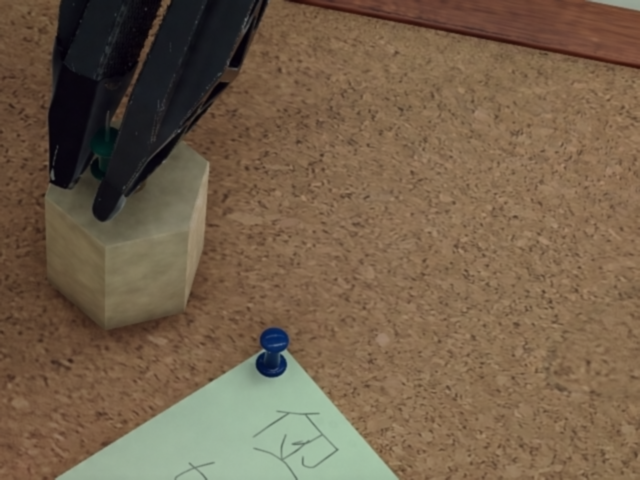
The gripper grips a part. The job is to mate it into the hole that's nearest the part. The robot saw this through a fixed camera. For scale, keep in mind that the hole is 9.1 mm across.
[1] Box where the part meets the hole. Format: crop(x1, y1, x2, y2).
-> crop(30, 100, 190, 260)
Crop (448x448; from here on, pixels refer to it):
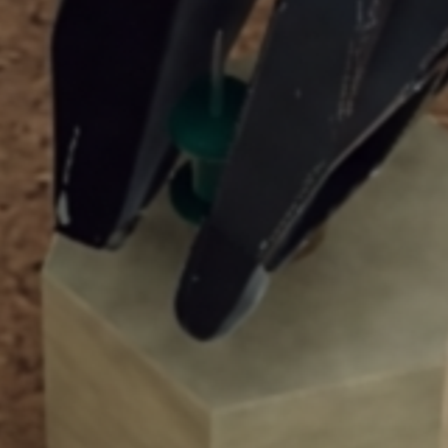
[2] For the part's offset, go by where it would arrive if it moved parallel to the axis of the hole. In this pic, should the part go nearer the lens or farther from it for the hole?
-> Farther
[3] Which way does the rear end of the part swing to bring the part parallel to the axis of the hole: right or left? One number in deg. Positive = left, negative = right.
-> 1.4
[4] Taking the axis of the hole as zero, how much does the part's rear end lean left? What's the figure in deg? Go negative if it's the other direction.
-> -1.4
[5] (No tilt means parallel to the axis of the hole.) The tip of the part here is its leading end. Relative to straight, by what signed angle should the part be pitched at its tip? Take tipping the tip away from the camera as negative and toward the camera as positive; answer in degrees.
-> +1.6°
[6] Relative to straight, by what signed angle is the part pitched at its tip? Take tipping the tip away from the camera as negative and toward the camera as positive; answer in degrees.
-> -1.6°
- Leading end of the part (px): [211, 199]
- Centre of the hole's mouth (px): [273, 219]
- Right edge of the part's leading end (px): [254, 200]
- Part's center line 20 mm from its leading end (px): [218, 60]
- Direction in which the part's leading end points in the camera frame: [-0.11, 0.52, 0.85]
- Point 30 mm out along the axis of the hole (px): [278, 3]
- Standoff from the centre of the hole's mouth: 0.008 m
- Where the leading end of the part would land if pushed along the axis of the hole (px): [211, 256]
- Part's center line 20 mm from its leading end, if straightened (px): [212, 54]
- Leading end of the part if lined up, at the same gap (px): [274, 162]
